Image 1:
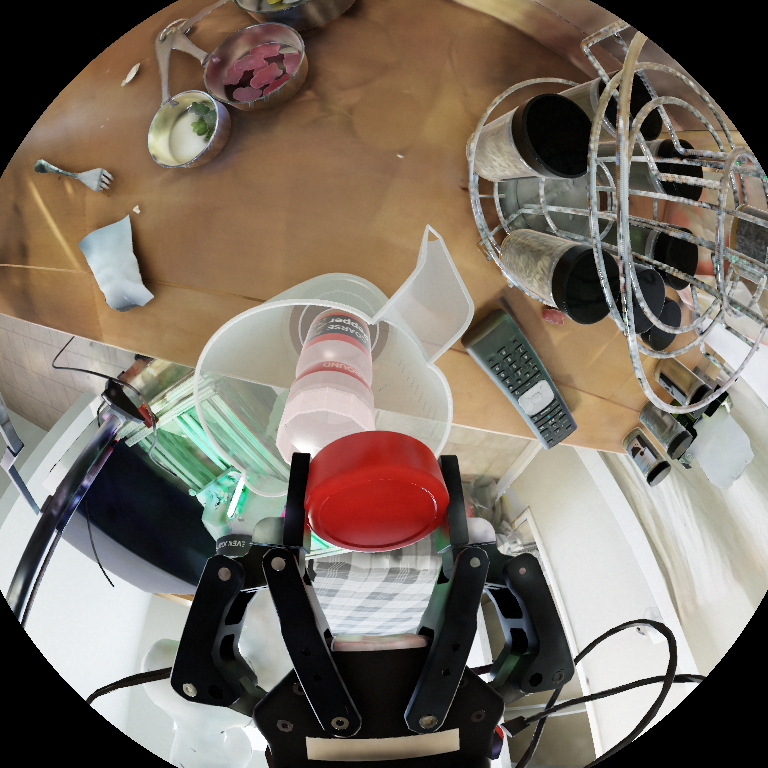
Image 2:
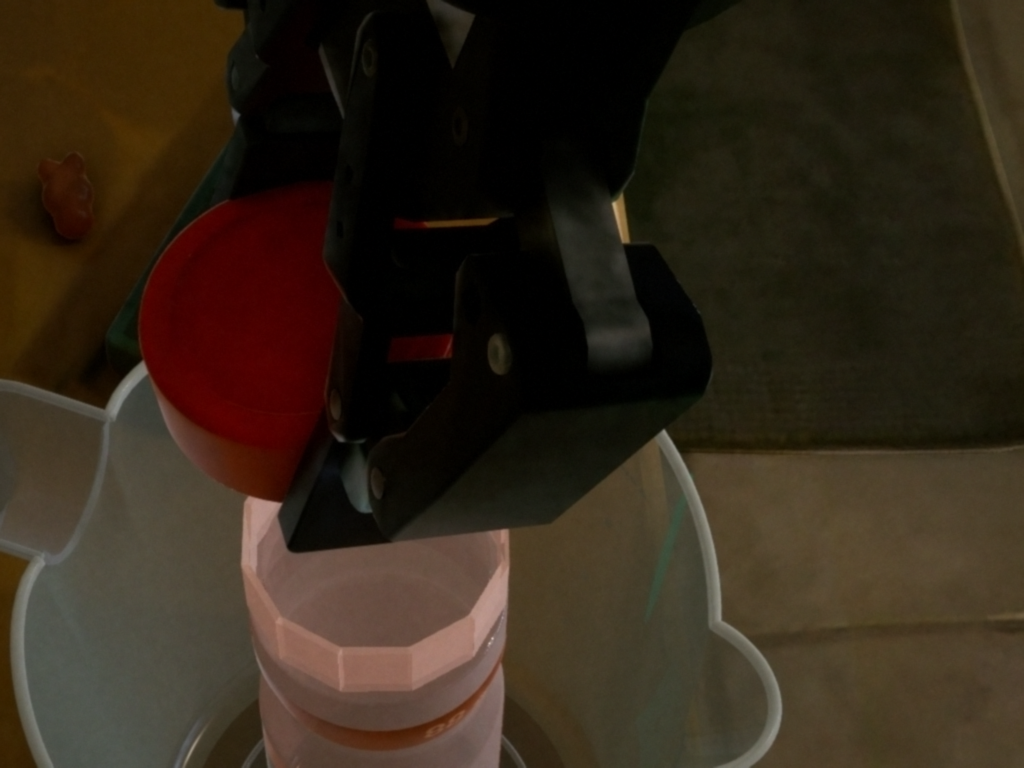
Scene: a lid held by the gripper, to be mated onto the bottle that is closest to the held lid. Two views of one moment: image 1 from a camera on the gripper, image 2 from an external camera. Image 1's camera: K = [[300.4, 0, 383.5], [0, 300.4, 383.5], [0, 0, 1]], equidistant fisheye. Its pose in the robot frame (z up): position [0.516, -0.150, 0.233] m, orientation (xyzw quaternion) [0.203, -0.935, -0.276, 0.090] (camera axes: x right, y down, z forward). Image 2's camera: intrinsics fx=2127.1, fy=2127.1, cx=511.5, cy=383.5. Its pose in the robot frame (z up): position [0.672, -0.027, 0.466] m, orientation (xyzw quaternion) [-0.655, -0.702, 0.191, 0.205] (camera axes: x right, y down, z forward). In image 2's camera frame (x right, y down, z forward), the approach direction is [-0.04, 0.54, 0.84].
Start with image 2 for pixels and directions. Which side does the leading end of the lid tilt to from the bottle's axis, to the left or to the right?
right
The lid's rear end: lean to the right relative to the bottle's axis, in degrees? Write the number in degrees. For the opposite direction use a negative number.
-5.5
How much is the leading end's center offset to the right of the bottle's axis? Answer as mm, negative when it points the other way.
-9.0
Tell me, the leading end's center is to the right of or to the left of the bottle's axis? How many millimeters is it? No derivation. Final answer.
left, 9.0 mm
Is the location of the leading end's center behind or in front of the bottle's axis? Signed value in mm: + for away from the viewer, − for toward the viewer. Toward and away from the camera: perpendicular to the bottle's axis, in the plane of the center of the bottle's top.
20.4
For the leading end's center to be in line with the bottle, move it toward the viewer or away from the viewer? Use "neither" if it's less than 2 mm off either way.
toward
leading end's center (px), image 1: (373, 481)
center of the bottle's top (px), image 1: (325, 448)
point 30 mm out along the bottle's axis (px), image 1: (319, 500)
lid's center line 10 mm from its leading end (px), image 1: (375, 499)
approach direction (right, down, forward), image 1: [-0.06, -0.55, 0.83]
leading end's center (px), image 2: (315, 369)
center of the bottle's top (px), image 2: (375, 532)
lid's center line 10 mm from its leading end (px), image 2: (307, 337)
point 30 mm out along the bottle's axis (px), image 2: (372, 445)
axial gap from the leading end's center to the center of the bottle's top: 22.6 mm
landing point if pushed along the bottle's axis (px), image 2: (320, 436)
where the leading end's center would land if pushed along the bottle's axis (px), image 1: (371, 443)
